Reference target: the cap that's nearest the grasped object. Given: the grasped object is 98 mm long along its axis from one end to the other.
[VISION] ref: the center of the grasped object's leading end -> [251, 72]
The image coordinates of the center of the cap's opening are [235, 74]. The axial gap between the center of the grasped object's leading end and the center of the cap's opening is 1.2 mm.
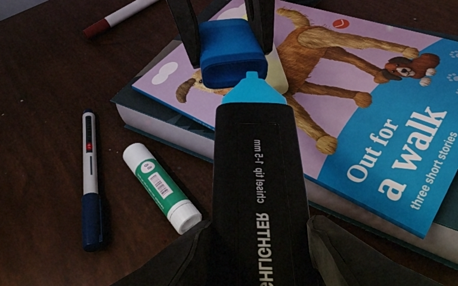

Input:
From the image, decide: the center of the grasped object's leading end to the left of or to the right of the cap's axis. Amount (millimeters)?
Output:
6 mm right

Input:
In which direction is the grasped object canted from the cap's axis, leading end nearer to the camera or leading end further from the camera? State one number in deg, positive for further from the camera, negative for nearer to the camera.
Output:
4

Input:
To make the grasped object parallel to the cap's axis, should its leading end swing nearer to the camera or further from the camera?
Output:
nearer

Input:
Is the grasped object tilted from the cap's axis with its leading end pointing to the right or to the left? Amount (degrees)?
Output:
10 degrees right

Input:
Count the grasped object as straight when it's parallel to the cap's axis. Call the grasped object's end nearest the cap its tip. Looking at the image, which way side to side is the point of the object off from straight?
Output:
Right

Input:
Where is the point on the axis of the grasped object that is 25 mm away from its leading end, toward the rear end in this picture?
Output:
[254, 116]

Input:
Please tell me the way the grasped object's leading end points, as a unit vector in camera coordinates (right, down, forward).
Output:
[0.01, -0.75, 0.66]

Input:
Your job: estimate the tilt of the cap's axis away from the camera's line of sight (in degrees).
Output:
40

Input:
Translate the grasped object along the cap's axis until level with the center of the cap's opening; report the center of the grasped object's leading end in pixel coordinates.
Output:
[251, 70]

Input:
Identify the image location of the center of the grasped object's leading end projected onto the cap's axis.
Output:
[236, 76]
